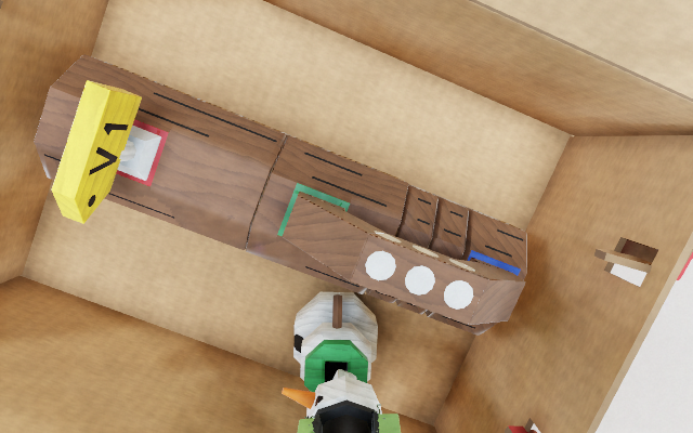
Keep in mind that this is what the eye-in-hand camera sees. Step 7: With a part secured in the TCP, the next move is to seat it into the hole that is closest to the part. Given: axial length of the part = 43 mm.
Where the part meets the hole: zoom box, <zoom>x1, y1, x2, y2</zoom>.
<zoom>290, 323, 400, 433</zoom>
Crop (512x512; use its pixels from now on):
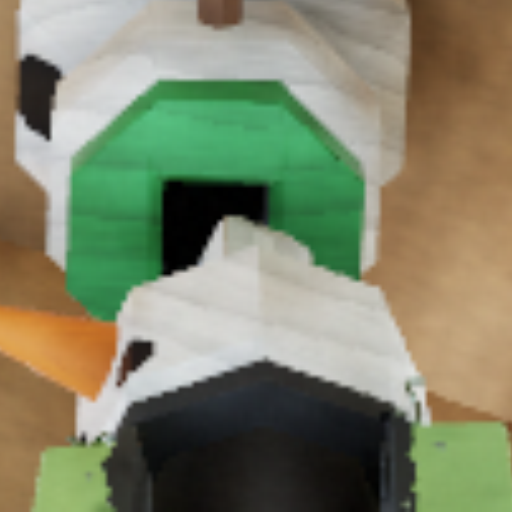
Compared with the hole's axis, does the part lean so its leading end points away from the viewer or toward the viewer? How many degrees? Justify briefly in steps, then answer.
If it were straight, the part would be seen about 28° from end-on
It's seen about 37° from end-on
Its back end leans 37 - 28 = 9° away from the viewer, so its leading end points toward the viewer
So: 9 deg toward
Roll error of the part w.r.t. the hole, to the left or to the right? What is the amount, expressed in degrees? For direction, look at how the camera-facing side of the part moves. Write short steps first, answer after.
Across its leading end, its midline runs from (208, 236) to (282, 262)
Matched to the hole, that would run from (205, 249) to (286, 250)
So it's rolled about 22° to the right
So: 22 deg right
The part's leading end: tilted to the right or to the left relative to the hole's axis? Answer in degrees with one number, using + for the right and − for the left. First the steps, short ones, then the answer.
Leading end at (245, 249)
20 mm back along its center line: (253, 418)
If it were straight, that would be at (252, 382)
The difference has a component of 0.7 px to the right
At about 13.55 px/mm, that's 0.7 / 13.55 = 0.1 mm
Its back end leans asin(0.1 / 20) = 0° that way
So: 0
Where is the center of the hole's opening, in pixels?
(215, 238)
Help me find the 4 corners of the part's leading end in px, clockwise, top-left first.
(225, 204), (299, 231), (266, 293), (192, 267)
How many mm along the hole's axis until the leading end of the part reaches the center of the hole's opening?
3.6 mm
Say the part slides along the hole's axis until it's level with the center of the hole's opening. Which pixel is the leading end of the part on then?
(244, 228)
